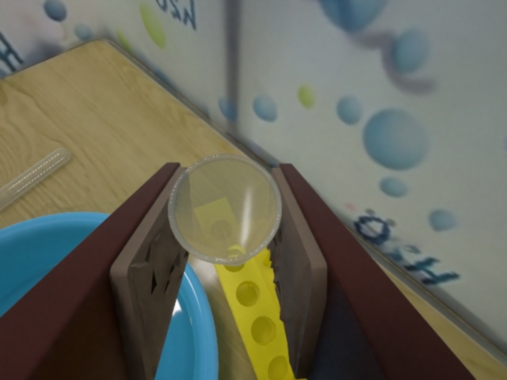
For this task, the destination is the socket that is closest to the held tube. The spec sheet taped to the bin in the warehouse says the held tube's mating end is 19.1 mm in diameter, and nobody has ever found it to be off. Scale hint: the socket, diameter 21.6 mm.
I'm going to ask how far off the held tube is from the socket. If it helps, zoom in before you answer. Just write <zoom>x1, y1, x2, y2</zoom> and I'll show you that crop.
<zoom>190, 200, 290, 300</zoom>
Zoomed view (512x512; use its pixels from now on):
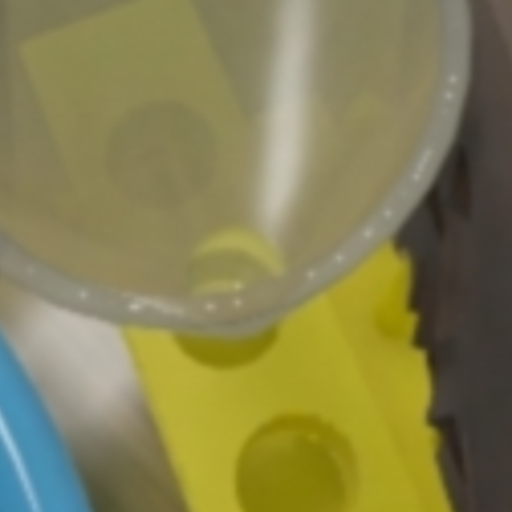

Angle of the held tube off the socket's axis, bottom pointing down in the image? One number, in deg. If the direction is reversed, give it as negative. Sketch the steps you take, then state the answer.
Bottom at (237, 282)
50 mm back along its center line: (233, 267)
If it were straight, that would be at (244, 202)
The difference has a component of 63.7 px down in the image
At about 6.82 px/mm, that's 63.7 / 6.82 = 9.3 mm
Its upper end leans asin(9.3 / 50) = 11° that way, so its bottom points up in the image
Answer: -11

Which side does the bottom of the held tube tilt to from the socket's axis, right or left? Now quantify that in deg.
1° right

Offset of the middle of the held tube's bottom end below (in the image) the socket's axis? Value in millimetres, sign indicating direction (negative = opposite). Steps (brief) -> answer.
Bottom at (237, 282), socket at (225, 307)
Gap along the axis ≈ 4.6 mm
Pushed straight in, it lands at (236, 288)
Its miss has a component of 19.4 px up in the image
Scale that way ≈ 5.53 px/mm
Offset = 19.4 / 5.53 = 3.5 mm
Answer: -3.5

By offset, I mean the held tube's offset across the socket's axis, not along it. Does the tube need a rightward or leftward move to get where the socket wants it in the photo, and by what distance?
Leftward, 1.9 mm

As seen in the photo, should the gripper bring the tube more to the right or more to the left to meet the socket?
It should bring it more to the left.

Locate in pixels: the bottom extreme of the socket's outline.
(223, 369)

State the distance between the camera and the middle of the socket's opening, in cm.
24.6 cm

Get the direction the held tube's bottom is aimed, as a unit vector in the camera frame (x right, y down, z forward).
[-0.05, 0.29, 0.96]
